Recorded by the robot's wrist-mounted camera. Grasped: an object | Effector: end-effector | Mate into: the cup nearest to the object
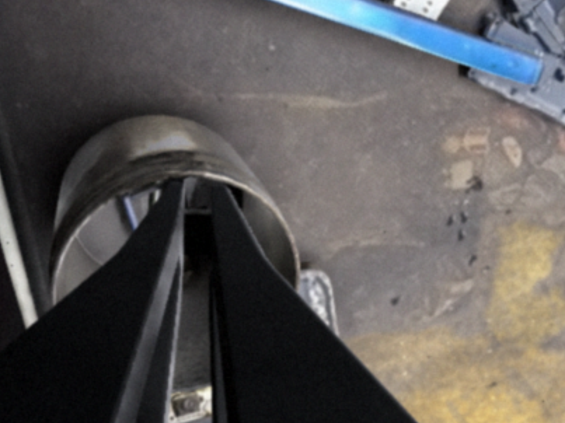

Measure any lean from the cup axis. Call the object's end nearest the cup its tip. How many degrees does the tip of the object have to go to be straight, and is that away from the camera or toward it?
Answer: 15°, toward the camera
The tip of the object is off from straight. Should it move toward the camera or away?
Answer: toward
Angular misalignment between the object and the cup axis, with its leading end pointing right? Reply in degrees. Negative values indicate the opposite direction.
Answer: +4
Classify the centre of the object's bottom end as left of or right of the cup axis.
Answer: Right
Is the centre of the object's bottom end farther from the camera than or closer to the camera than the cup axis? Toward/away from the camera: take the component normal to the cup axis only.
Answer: Closer
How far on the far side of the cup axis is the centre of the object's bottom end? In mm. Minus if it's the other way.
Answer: -13
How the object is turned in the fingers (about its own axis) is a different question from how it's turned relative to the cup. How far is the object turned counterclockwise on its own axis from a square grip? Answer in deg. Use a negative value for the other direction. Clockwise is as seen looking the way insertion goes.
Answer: 0
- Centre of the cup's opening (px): x=179, y=288
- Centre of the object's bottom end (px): x=197, y=228
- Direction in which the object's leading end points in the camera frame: [0.02, 0.02, 1.00]
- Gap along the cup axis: 2 mm
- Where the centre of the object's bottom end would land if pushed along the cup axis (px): x=196, y=225
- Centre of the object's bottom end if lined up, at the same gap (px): x=180, y=292
